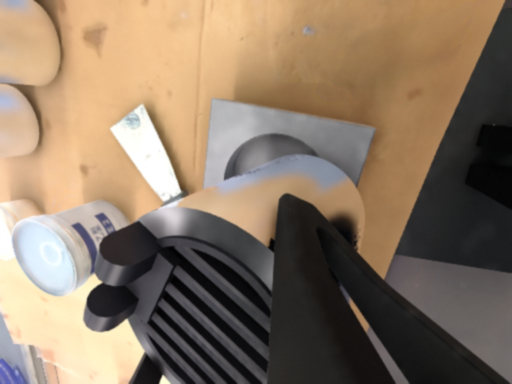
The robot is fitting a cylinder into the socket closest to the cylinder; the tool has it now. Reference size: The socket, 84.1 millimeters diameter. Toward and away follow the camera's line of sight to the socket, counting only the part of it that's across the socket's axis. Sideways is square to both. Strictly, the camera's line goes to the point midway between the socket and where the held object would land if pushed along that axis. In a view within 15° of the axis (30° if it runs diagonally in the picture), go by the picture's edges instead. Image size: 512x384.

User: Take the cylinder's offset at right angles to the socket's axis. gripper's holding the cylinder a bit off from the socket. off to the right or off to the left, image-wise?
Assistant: to the right
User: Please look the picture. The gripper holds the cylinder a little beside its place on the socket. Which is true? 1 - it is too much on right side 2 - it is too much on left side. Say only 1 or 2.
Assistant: 1
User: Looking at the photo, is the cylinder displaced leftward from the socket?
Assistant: No
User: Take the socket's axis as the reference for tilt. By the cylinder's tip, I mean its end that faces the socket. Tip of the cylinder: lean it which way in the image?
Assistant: Left
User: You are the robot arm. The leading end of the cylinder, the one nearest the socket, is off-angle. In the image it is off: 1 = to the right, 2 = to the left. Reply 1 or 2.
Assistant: 1
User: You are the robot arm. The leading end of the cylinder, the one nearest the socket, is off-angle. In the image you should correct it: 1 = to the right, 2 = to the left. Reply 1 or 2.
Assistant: 2
